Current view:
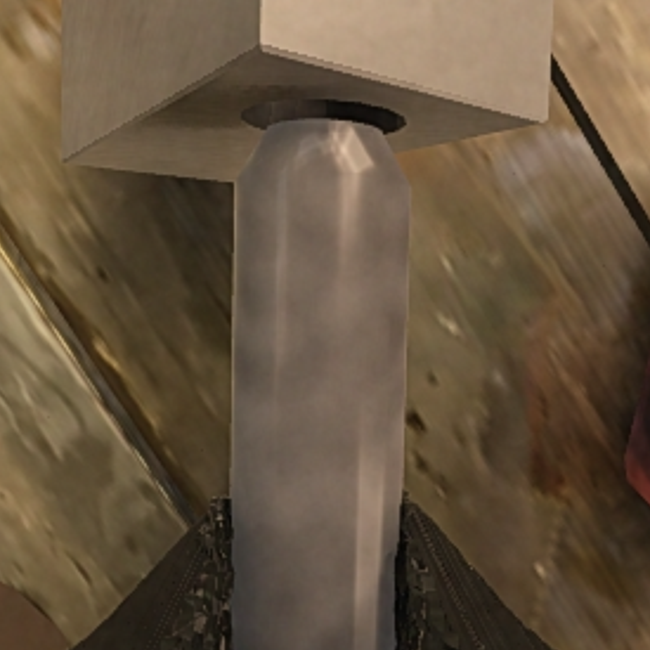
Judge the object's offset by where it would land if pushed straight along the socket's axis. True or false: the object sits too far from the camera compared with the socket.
False
